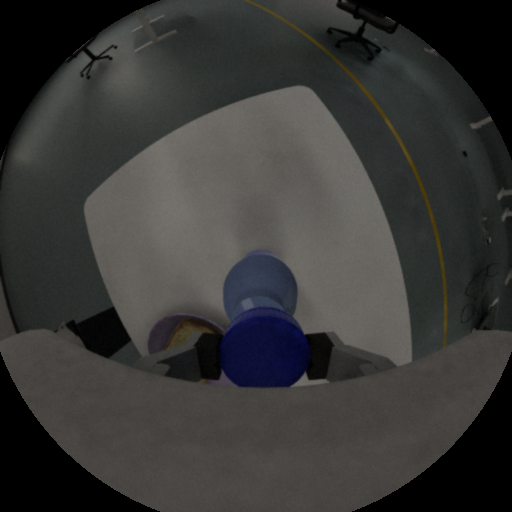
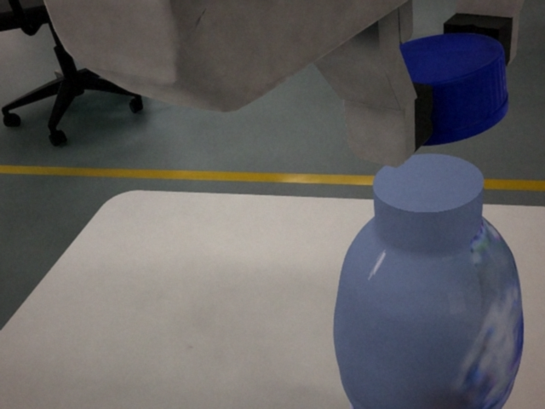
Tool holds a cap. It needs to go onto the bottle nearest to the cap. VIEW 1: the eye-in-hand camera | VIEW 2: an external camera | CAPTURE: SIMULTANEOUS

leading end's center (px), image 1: (264, 343)
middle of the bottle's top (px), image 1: (259, 322)
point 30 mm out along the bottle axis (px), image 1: (259, 347)
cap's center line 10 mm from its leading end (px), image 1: (264, 352)
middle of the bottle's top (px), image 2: (427, 180)
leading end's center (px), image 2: (436, 113)
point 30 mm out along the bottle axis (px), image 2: (427, 96)
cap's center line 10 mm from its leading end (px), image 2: (432, 83)
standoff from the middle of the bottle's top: 23.6 mm
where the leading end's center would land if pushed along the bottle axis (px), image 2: (435, 178)
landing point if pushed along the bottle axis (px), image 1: (263, 324)
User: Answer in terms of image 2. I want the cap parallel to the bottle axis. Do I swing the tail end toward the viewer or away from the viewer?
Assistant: toward
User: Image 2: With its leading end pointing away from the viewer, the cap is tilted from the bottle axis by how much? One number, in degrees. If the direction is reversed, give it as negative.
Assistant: -3
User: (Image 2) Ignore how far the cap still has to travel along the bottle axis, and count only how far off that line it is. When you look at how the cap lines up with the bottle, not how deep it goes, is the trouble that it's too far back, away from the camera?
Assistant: Yes
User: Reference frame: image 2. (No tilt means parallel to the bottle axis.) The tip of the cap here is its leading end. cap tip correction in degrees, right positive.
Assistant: -7
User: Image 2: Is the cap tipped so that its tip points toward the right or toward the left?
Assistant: Its tip points toward the right.
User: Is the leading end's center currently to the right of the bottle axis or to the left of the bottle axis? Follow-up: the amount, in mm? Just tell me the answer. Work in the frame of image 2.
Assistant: right, 2.7 mm
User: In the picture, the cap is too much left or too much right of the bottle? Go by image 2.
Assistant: Too much right
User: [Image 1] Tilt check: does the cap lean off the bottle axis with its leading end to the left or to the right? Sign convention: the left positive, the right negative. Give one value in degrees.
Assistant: -1
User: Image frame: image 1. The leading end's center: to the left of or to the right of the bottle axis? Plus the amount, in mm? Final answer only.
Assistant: right, 2.3 mm
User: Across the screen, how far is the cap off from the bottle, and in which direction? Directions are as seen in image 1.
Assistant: 2.3 mm to the right
